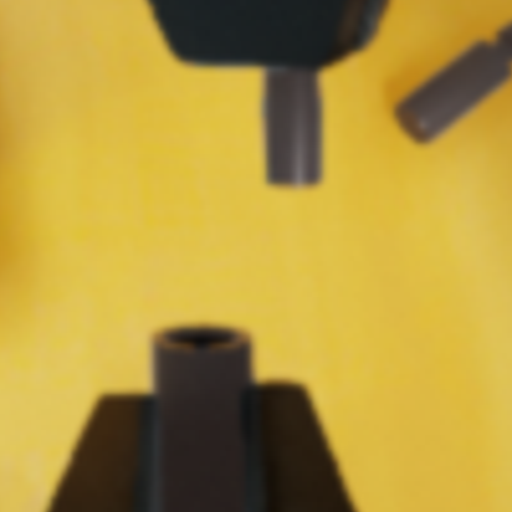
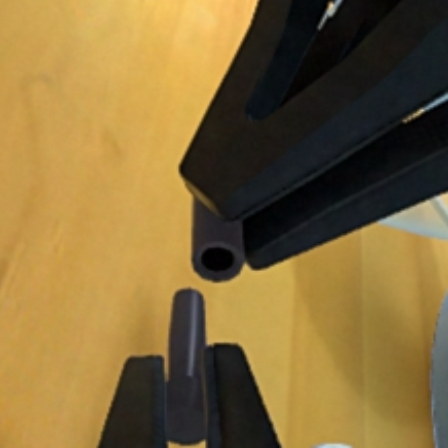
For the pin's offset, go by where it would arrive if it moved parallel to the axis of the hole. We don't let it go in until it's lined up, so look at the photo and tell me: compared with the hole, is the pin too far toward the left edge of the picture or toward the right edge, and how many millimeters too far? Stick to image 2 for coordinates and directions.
Toward the left edge, 4.3 mm

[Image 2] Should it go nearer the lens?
No

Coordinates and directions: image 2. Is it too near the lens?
Yes

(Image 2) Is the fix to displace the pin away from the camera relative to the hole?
Yes
